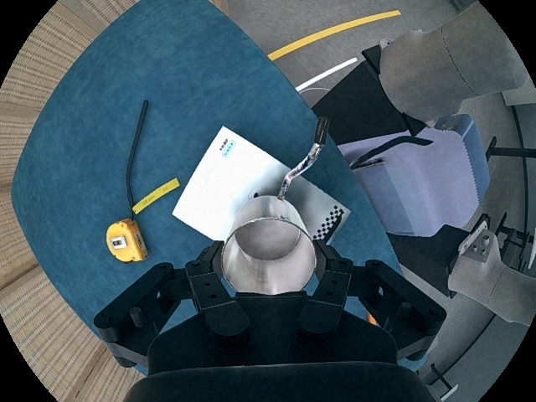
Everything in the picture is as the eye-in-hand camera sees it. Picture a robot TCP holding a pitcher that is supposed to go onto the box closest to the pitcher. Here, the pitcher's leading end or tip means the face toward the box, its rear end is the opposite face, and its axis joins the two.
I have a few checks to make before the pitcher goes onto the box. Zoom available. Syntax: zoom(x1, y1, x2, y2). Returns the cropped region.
zoom(80, 40, 380, 340)
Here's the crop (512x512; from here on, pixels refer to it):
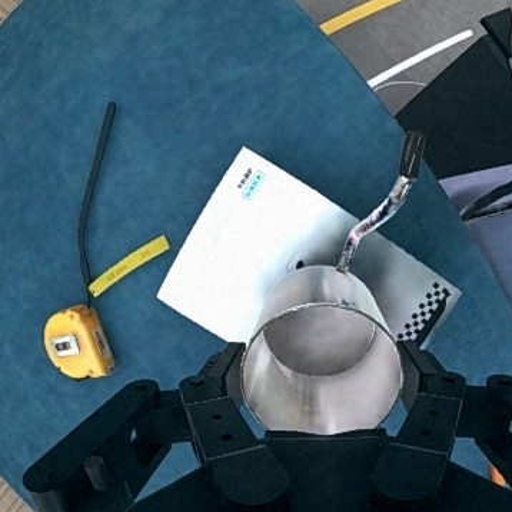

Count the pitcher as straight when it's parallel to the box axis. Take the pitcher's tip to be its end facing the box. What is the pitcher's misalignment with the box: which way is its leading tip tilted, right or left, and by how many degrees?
Right, 4 degrees

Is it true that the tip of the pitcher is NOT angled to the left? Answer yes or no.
yes

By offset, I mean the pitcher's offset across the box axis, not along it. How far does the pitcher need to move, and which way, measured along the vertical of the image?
10.7 mm toward the top

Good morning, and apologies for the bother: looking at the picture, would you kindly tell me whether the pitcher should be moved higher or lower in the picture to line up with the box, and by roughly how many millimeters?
Higher, by 10.7 mm

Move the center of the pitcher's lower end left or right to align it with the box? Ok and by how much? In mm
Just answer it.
left, 2.3 mm

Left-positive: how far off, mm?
-2.3 mm
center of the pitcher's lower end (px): [319, 323]
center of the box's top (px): [313, 296]
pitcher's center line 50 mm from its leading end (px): [321, 354]
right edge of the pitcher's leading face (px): [377, 322]
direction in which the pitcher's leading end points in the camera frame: [-0.01, -0.15, 0.99]

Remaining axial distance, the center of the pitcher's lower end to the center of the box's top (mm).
Can't tell exactly from nearly end-on: roughly 9 to 33 mm. A look from the side would settle it.
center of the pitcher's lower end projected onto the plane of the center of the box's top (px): [316, 311]
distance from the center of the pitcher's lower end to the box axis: 10.9 mm
